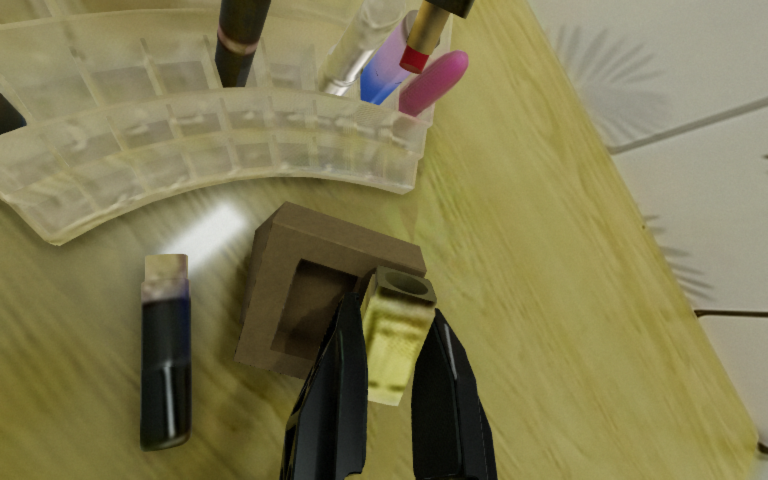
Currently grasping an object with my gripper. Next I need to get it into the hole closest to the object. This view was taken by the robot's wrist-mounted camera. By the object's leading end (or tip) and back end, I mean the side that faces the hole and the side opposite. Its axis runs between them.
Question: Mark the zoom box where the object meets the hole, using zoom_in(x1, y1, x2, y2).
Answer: zoom_in(140, 80, 520, 460)
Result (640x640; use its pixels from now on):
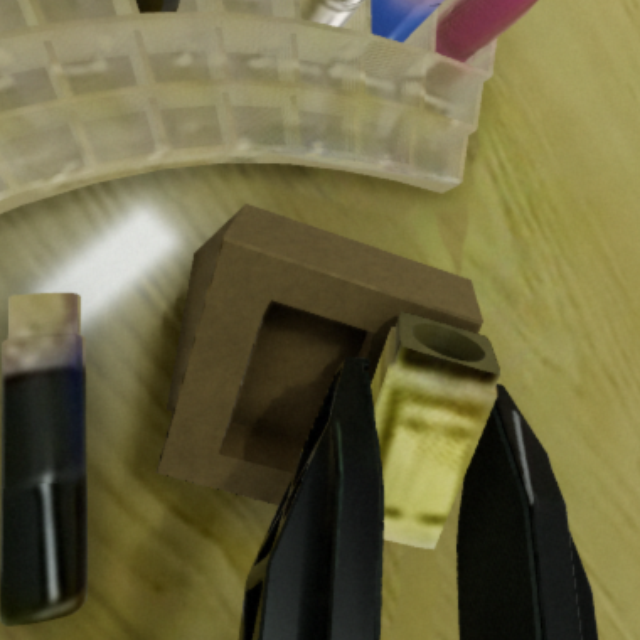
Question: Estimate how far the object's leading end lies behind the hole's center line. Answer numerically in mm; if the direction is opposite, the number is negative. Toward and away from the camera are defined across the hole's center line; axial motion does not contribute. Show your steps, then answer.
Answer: Leading end at (414, 403), hole at (294, 395)
Gap along the axis ≈ 4.2 mm
Pushed straight in, it lands at (413, 392)
Its miss has a component of 12.4 px toward the viewer
Scale that way ≈ 3.77 px/mm
Offset = 12.4 / 3.77 = 3.3 mm
Answer: -3.3
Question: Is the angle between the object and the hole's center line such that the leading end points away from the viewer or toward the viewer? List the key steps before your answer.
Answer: Leading end at (414, 403)
20 mm back along its center line: (419, 453)
If it were straight, that would be at (417, 461)
The difference has a component of 8.3 px toward the viewer
At about 4.27 px/mm, that's 8.3 / 4.27 = 1.9 mm
Its back end leans asin(1.9 / 20) = 5° that way, so its leading end points away from the viewer
Answer: away
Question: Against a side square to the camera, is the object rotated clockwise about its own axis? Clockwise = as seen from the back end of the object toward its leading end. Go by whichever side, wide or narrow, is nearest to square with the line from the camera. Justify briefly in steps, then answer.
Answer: Across its leading end, its midline runs from (368, 390) to (459, 415)
Square to the camera, that would run from (366, 408) to (461, 397)
So it's rolled about 24° clockwise
Answer: yes
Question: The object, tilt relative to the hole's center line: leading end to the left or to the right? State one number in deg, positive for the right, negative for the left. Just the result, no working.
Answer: 0
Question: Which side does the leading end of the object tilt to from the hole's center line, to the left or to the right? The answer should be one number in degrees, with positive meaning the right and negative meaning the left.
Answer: 0
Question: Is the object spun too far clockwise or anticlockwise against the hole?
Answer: anticlockwise
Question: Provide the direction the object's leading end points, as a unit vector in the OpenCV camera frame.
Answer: [-0.05, -0.29, 0.96]
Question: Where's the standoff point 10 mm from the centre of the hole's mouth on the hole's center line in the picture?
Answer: (287, 422)
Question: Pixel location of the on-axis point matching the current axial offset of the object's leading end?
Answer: (291, 406)
